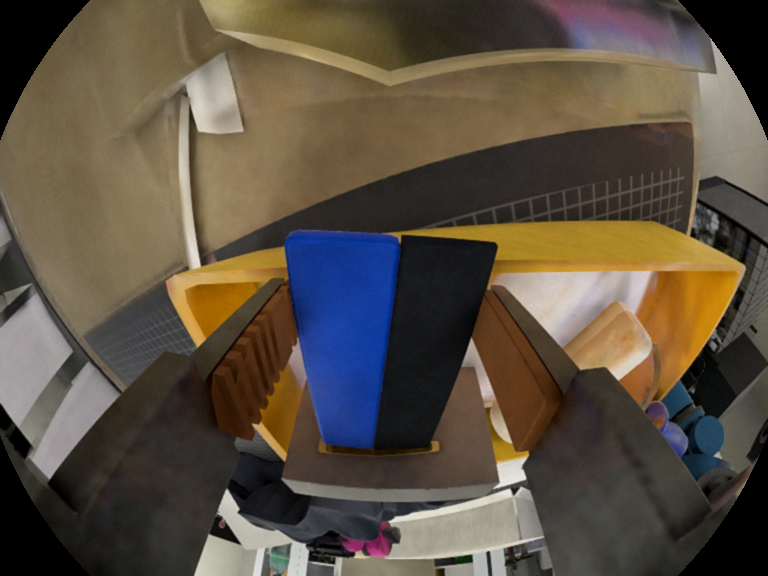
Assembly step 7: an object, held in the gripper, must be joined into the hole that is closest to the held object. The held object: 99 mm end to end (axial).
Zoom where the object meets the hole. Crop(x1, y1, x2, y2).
crop(170, 160, 490, 480)
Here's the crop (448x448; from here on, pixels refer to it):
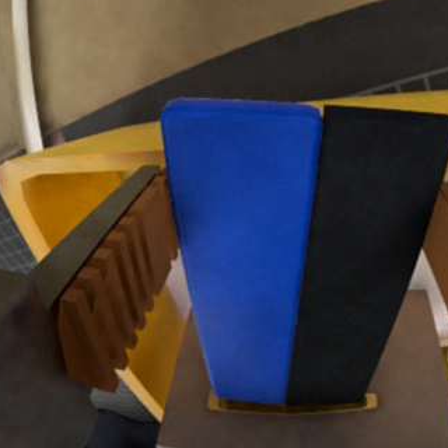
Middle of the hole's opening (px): (292, 404)
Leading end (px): (289, 399)
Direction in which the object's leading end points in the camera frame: [-0.07, 0.82, 0.57]
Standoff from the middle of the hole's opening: 4 mm
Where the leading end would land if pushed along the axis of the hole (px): (289, 404)

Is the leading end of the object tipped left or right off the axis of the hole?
Left

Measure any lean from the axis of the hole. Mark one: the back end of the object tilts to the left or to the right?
right
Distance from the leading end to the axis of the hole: 1 mm
